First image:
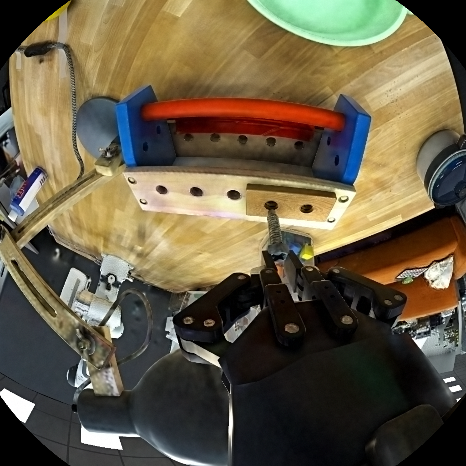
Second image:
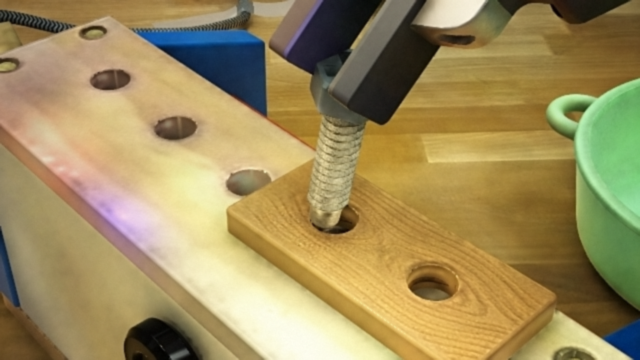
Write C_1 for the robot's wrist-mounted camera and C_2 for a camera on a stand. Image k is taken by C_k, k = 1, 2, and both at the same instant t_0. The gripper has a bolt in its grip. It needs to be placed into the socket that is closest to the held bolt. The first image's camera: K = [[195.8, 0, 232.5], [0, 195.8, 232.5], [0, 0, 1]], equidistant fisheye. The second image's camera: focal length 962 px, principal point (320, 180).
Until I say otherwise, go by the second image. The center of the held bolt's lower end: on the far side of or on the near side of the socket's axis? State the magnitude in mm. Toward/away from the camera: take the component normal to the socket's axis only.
near side, 4 mm

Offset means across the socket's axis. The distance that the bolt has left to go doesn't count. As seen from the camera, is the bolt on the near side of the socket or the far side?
near

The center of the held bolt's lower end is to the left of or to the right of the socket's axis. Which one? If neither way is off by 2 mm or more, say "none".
left

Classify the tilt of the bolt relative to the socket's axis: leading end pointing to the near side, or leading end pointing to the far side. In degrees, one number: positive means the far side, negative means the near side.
4

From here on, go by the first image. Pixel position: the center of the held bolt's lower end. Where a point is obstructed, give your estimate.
(271, 211)

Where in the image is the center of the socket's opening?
(271, 205)

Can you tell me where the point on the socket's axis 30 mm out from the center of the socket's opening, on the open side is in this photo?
(270, 231)

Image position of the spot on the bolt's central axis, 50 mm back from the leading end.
(278, 256)

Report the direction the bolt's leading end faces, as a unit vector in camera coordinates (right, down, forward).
[0.00, -0.82, 0.57]

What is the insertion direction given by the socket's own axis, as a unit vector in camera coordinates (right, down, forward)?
[0.13, -0.85, 0.52]

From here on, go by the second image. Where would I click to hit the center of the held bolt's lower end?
(323, 218)

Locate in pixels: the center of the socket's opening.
(334, 217)

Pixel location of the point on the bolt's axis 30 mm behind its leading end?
(340, 135)

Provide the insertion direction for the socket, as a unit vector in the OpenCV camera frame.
[-0.01, 0.79, 0.61]

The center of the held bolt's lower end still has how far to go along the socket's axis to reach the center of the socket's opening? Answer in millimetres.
3 mm

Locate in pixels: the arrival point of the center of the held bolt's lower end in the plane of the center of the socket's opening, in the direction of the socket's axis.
(323, 227)

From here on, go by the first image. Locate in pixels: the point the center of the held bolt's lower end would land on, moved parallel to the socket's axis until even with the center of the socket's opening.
(271, 209)

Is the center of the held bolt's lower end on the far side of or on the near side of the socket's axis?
far side

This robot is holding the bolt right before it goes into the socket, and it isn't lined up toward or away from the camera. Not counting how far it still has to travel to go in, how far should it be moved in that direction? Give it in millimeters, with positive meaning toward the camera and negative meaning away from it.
+5 mm
